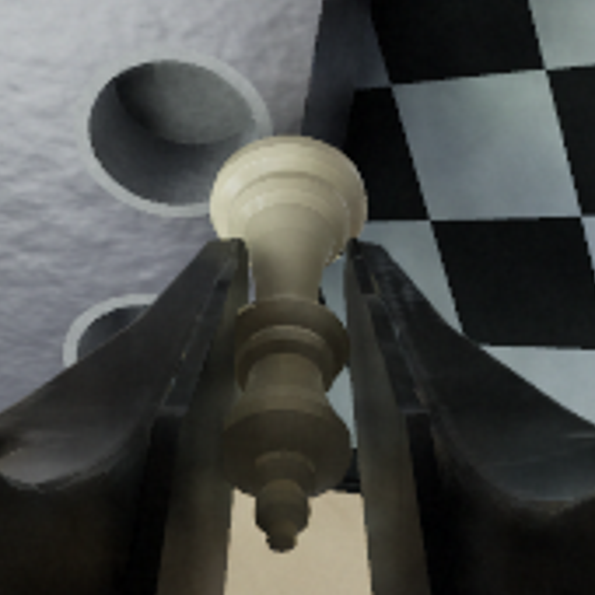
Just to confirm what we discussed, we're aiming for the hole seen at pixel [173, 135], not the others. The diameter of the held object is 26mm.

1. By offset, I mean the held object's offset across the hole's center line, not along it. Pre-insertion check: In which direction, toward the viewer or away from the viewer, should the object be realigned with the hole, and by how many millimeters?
Toward the viewer, 5.8 mm
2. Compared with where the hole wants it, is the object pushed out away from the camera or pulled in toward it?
Pushed out
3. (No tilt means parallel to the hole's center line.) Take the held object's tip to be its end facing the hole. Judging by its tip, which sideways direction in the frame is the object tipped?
Left
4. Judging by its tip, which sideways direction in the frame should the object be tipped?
Right
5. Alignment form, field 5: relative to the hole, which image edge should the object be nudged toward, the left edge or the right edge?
Left edge
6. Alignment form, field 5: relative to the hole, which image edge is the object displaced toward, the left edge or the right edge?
Right edge
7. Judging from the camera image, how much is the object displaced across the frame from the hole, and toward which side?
21.0 mm toward the right
